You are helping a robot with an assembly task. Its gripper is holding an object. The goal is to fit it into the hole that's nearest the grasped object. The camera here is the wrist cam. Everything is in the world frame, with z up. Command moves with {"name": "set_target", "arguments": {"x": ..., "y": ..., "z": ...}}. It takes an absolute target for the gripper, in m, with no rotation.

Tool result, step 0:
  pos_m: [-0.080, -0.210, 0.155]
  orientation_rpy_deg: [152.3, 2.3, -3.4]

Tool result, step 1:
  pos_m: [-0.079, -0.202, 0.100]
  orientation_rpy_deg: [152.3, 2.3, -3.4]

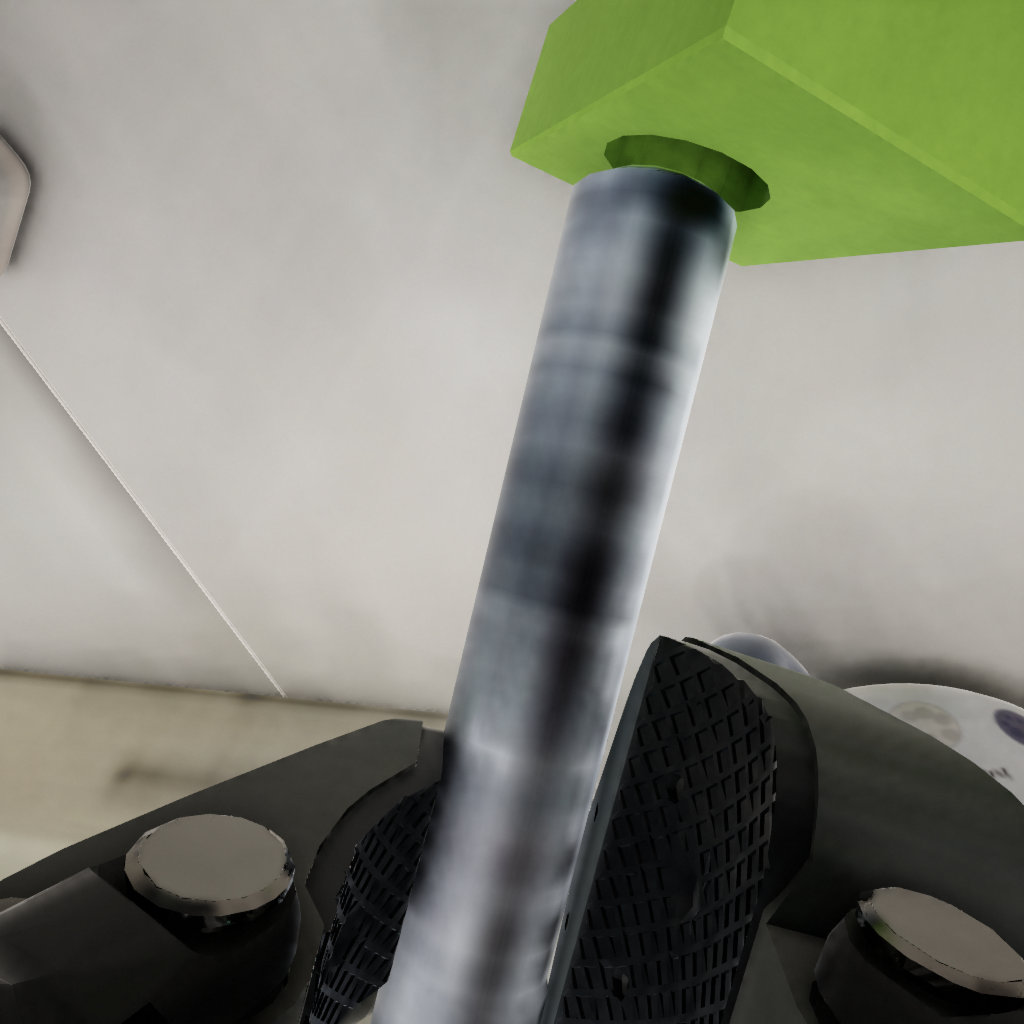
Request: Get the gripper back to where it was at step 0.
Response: {"name": "set_target", "arguments": {"x": -0.080, "y": -0.210, "z": 0.155}}
